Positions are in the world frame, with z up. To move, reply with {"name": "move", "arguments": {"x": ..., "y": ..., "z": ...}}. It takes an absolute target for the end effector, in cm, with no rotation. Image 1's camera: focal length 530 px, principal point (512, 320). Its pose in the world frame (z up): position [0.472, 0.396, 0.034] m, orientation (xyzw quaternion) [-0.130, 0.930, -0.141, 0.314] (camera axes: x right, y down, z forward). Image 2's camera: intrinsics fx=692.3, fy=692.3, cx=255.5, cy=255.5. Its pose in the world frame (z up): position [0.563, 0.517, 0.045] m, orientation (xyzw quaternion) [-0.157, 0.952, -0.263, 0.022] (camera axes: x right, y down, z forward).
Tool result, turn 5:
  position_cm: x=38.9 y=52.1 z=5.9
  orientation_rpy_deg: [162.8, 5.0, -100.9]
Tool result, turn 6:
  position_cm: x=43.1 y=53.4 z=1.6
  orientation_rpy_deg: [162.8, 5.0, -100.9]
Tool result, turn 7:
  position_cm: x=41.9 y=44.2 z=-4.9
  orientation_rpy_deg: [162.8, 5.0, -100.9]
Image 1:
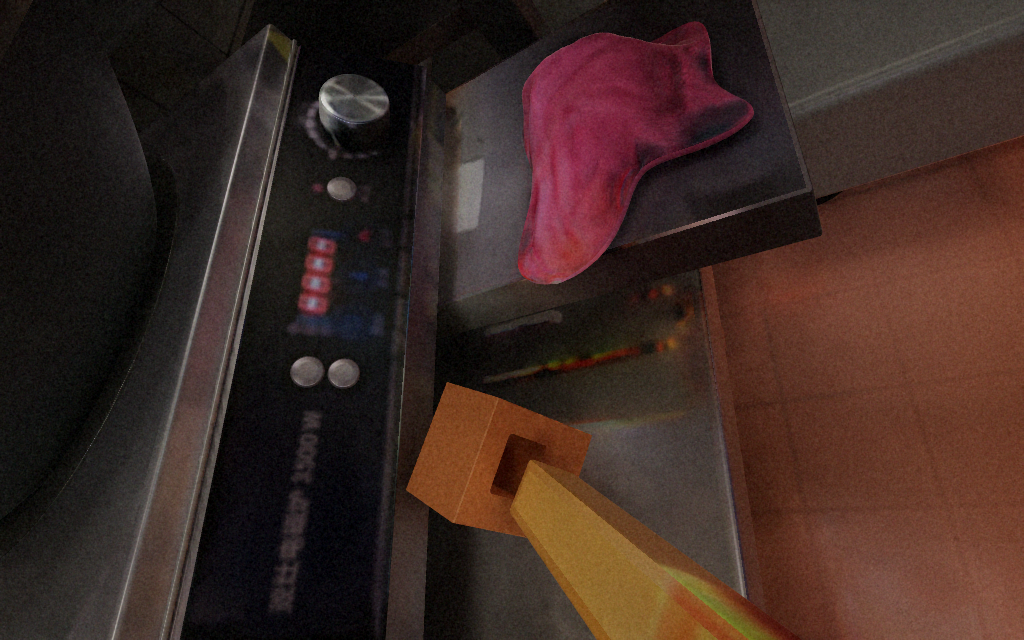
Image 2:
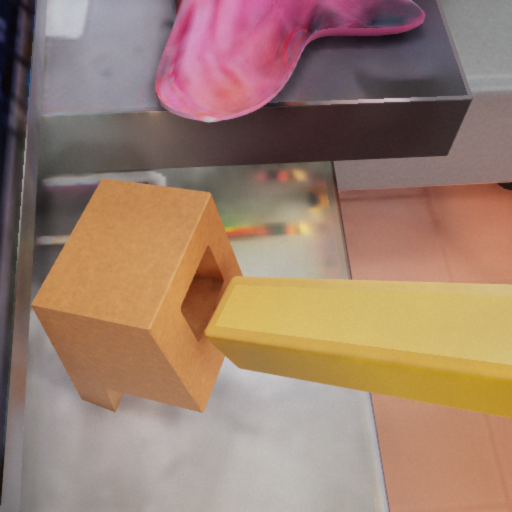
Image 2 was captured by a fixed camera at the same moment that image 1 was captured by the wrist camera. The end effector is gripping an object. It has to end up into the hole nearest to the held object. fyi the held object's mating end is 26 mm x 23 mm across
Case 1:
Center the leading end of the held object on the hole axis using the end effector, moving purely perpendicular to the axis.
{"name": "move", "arguments": {"x": 42.0, "y": 43.6, "z": -4.4}}
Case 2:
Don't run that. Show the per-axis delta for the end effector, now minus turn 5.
x=3.0 y=-7.9 z=-10.8
